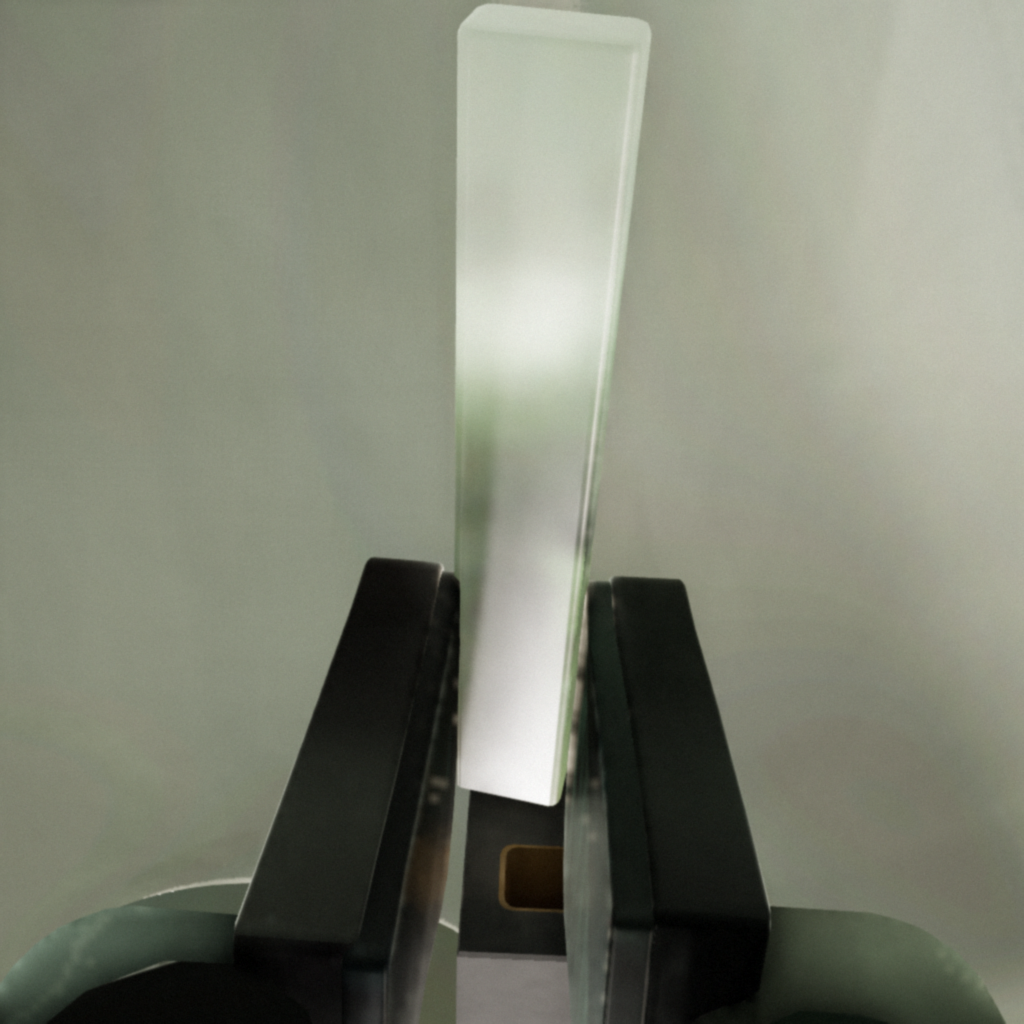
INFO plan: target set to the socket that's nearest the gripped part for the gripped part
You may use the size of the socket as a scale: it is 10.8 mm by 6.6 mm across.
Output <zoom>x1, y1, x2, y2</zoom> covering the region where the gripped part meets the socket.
<zoom>140, 400, 730, 990</zoom>
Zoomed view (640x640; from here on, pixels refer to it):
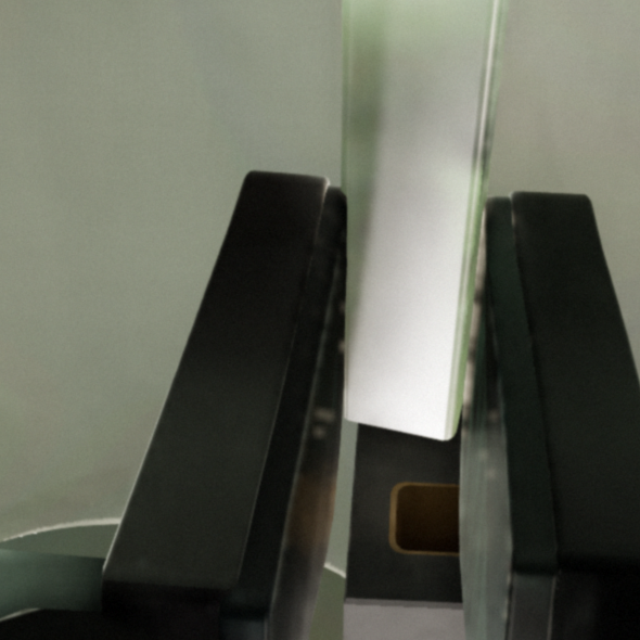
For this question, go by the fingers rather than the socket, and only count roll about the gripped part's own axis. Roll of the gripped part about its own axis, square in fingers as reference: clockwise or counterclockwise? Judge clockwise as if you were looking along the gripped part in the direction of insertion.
clockwise
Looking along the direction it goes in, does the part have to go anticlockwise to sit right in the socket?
Yes
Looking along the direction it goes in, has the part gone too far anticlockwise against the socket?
No
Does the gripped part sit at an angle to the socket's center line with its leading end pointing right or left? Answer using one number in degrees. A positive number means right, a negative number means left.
-0.7
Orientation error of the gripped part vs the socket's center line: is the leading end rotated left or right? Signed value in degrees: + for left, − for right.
0.7
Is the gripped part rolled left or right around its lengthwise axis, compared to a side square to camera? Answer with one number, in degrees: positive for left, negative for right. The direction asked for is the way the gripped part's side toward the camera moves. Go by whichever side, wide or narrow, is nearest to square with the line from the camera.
9.9
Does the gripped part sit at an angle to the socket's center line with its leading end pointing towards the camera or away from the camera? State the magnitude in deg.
5.8° away
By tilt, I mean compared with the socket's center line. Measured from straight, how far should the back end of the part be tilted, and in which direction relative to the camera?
5.8°, away from the camera
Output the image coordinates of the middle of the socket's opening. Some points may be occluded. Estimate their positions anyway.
(460, 519)
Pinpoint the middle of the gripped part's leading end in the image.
(401, 407)
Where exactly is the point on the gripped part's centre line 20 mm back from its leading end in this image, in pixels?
(412, 224)
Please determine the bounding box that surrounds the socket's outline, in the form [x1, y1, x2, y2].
[394, 484, 526, 555]
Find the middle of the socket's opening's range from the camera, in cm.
10.3 cm
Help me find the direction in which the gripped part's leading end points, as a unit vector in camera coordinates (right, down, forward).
[-0.04, 0.77, 0.63]
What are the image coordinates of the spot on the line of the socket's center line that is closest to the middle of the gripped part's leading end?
(470, 413)
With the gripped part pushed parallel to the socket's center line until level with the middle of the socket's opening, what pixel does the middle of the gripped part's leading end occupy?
(396, 514)
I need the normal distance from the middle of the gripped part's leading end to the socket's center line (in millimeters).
5.4
